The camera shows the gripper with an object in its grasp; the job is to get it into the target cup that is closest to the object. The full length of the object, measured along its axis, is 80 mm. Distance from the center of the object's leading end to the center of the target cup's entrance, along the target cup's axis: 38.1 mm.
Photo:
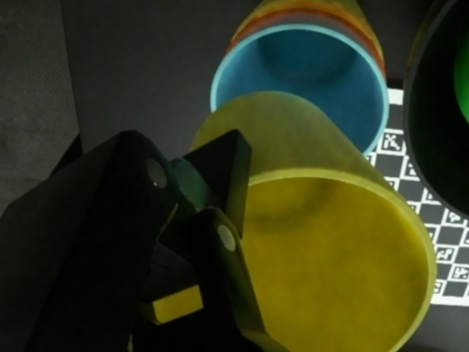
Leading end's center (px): [265, 161]
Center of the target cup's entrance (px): [299, 108]
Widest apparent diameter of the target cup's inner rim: 168 px
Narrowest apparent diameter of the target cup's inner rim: 145 px
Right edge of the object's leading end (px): [338, 167]
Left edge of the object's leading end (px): [190, 155]
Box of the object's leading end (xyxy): [190, 90, 340, 224]
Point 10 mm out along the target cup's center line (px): [297, 119]
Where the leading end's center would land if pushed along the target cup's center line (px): [275, 112]
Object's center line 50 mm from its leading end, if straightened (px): [248, 252]
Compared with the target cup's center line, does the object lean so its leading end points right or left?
Left
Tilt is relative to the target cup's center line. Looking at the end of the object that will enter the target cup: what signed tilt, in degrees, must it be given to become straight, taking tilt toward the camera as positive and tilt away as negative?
9°
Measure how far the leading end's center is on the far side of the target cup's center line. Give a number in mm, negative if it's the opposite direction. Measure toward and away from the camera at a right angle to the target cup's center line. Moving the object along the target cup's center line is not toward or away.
4
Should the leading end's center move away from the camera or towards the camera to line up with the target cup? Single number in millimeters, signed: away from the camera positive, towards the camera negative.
-4
